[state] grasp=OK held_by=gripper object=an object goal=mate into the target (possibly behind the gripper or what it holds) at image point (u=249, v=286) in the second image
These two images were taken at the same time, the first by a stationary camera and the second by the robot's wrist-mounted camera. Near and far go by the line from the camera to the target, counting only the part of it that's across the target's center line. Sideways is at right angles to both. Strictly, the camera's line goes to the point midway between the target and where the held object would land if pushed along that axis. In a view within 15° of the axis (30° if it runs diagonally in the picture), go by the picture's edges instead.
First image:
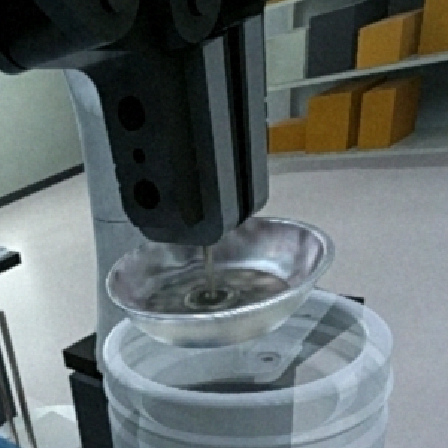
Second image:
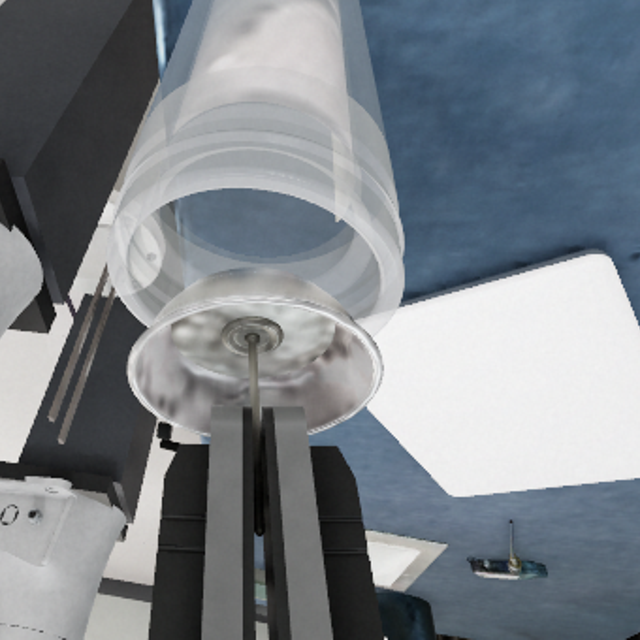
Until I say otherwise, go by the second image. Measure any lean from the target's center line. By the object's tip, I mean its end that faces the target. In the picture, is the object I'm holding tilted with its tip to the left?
Yes

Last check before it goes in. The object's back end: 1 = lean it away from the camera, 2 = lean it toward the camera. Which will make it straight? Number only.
1

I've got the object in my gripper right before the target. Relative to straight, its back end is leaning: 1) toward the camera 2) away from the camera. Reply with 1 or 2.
1

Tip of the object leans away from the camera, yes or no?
Yes

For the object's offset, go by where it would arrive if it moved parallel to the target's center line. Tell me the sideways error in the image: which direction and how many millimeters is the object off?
Right, 1 mm

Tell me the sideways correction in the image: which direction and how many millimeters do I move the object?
Left, 1 mm

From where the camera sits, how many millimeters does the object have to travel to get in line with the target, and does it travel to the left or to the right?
1 mm, to the left

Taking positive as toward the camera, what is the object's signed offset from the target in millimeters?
-4 mm
